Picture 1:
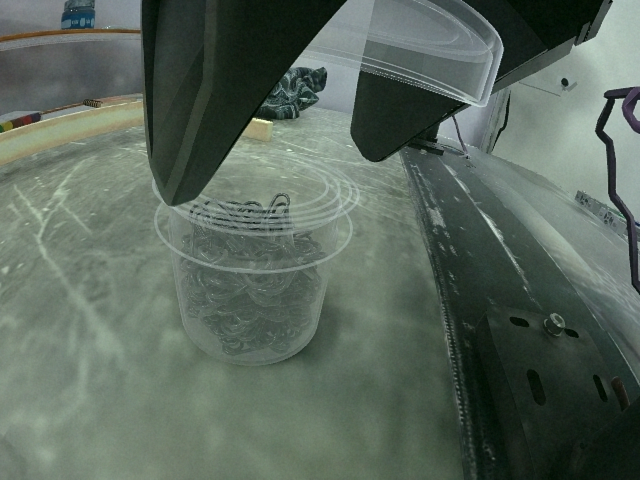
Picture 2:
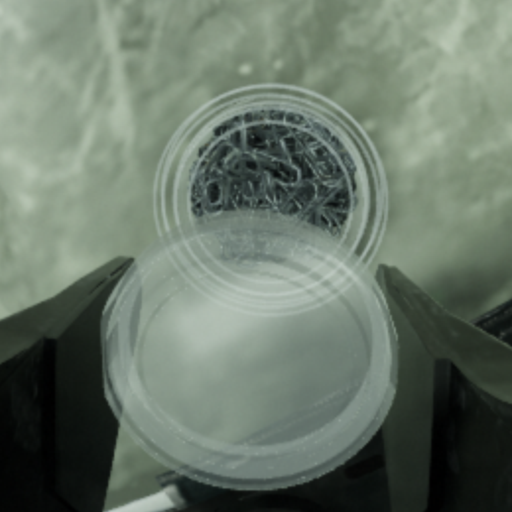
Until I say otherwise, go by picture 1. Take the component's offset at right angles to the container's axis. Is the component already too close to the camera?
Yes
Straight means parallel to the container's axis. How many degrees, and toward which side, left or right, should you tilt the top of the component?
3 degrees, left
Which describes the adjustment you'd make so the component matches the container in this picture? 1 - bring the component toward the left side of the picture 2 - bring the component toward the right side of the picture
1
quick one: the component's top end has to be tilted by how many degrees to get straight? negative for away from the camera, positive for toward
-3°
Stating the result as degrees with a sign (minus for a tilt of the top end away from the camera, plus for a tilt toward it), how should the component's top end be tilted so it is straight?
-3°
